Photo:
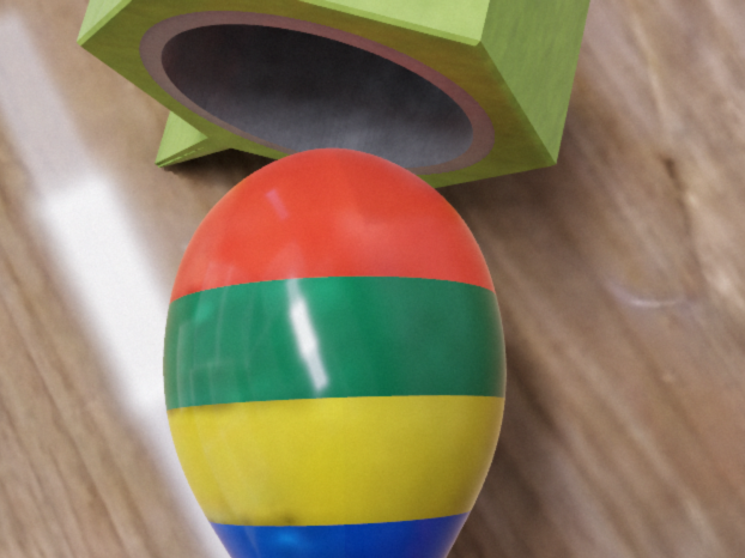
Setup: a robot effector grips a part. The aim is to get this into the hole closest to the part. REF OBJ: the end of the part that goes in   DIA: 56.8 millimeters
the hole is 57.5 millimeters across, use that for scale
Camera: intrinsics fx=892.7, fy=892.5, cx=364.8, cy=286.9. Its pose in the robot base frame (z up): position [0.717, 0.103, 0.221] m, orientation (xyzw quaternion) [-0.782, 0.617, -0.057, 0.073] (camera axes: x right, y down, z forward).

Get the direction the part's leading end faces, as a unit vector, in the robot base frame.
[0.96, 0.27, 0.02]
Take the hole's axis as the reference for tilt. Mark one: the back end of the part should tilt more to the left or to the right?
left
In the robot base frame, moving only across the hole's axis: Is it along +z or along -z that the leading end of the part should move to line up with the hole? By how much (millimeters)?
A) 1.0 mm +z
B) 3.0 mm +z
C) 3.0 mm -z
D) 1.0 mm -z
C
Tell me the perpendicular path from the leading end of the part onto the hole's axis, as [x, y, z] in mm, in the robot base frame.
[0.0, 4.6, -3.0]
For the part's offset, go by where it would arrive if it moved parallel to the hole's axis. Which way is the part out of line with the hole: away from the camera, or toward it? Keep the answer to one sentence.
It is out of line toward the camera.
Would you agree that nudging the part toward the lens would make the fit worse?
Yes
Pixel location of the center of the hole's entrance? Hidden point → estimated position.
[317, 106]
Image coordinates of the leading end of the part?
[329, 153]
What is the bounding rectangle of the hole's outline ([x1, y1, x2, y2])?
[161, 24, 472, 167]
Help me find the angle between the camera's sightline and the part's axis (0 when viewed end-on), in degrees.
72
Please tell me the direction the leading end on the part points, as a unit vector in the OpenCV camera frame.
[-0.03, -0.99, 0.17]
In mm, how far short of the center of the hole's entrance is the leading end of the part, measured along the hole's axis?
9.1 mm
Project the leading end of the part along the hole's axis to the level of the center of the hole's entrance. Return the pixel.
[341, 105]
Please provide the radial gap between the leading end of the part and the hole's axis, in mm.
5.5
